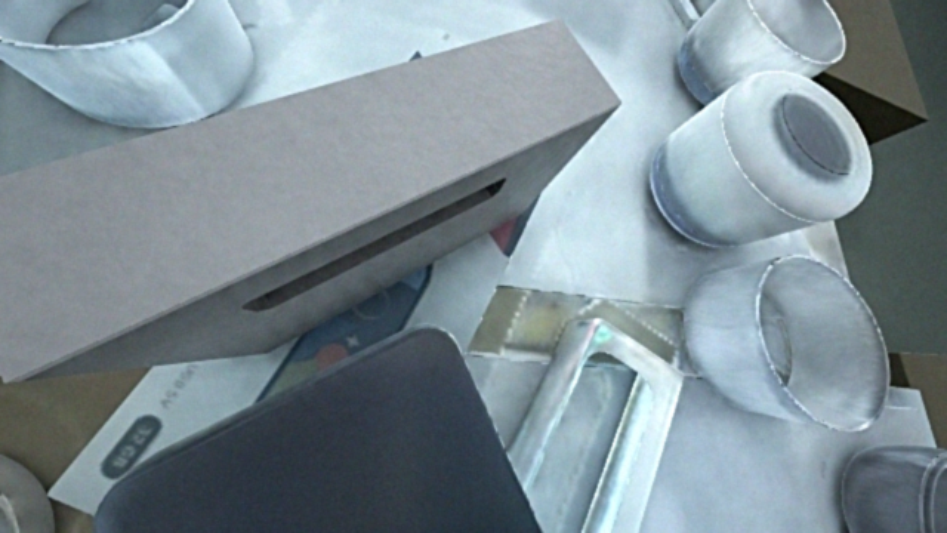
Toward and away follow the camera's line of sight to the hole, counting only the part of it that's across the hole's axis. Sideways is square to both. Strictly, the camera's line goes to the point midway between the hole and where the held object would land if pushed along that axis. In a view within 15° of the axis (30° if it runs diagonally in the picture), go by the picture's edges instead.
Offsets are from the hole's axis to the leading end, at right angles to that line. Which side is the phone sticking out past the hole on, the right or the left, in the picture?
left
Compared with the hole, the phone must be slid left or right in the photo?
Right
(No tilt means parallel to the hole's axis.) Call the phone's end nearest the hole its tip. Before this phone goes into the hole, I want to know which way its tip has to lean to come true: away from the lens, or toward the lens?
Away from the lens
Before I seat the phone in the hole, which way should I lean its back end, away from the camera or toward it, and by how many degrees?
Toward the camera, by 9.3 degrees.
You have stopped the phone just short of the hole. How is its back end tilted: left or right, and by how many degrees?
Left, 4.5°
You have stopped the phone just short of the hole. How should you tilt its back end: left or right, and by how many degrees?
Right, 4.5°
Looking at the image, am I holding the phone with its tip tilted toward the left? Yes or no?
No
